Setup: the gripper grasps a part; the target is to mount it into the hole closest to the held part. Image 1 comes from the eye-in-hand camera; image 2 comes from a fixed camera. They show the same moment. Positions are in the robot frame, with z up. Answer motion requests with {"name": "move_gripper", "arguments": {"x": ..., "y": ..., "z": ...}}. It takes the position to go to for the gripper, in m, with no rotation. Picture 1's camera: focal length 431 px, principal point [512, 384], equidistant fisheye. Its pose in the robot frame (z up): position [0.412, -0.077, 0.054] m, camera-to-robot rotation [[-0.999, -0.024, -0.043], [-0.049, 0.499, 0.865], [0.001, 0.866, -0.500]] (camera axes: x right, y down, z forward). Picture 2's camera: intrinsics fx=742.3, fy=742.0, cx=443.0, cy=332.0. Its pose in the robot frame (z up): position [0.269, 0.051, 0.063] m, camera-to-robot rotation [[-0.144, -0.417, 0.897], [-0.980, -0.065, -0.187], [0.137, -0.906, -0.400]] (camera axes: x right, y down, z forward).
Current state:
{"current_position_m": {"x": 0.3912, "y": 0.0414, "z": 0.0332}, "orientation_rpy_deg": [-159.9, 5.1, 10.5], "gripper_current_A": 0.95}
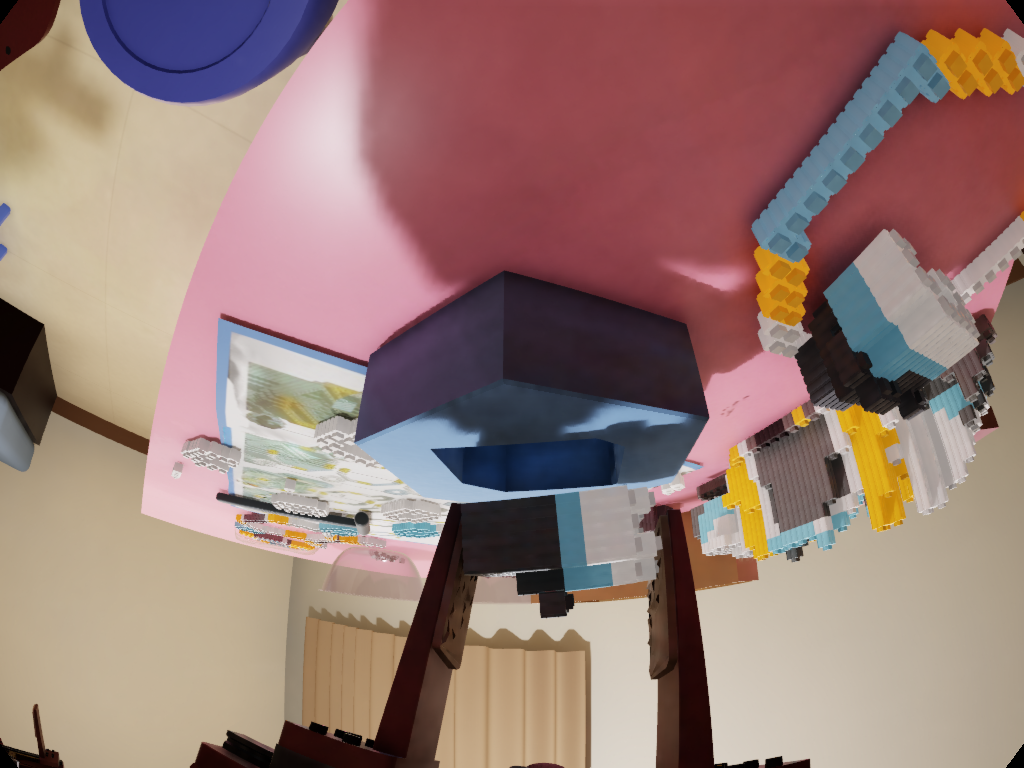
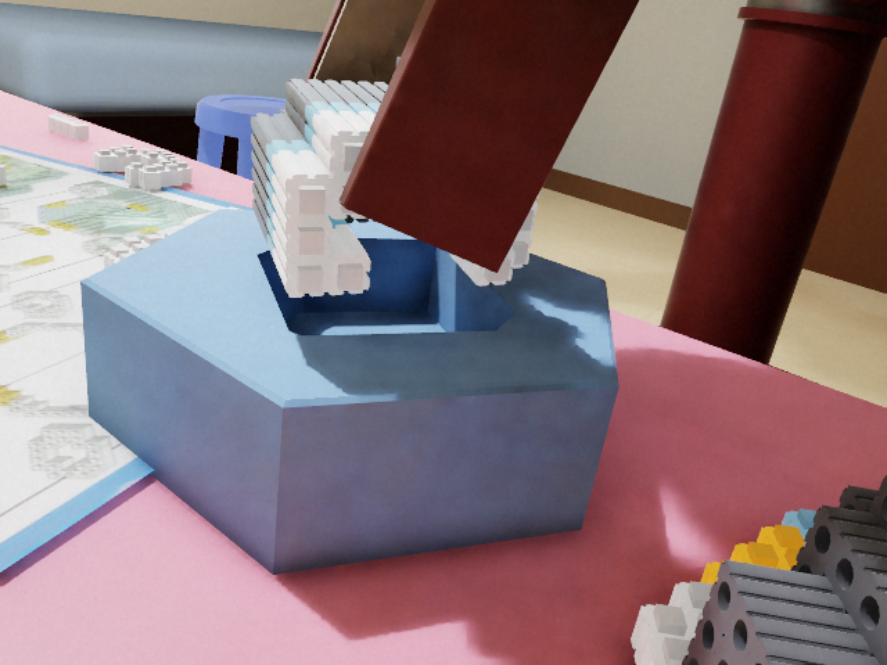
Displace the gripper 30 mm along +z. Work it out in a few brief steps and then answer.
Now at {"x": 0.3912, "y": 0.0414, "z": 0.0332}
Move by {"x": 0.0000, "y": 0.0000, "z": 0.0300}
x: 0.3912 + 0.0000 = 0.3912
y: 0.0414 + 0.0000 = 0.0414
z: 0.0332 + 0.0300 = 0.0632
So: {"name": "move_gripper", "arguments": {"x": 0.3912, "y": 0.0414, "z": 0.0632}}

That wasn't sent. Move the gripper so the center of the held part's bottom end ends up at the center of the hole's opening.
{"name": "move_gripper", "arguments": {"x": 0.3985, "y": 0.0403, "z": 0.0227}}
